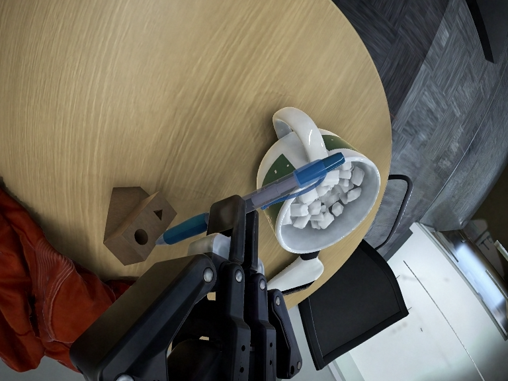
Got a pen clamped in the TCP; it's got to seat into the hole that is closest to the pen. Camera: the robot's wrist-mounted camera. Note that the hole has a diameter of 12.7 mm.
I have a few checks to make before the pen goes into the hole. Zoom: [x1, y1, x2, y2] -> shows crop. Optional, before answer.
[120, 200, 220, 300]
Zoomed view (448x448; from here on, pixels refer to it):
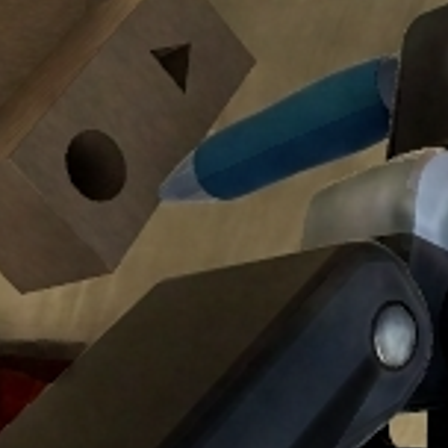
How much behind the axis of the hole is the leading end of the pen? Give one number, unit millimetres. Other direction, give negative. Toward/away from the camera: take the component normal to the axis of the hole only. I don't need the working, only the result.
2.3
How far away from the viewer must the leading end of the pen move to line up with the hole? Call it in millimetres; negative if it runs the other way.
-2.3
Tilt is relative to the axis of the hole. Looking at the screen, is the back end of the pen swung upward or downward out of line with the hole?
upward
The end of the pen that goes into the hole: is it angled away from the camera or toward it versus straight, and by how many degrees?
Toward the camera, 4.4°
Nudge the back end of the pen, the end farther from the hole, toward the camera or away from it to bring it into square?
Toward the camera
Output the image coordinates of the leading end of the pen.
[160, 196]
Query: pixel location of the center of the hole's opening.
[96, 165]
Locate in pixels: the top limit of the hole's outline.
[84, 130]
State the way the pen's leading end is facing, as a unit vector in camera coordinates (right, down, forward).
[-0.85, 0.40, 0.34]
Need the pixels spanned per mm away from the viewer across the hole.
4.6
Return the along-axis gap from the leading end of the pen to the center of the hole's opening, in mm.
11.5 mm
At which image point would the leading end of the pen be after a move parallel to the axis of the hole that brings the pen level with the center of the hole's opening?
[122, 208]
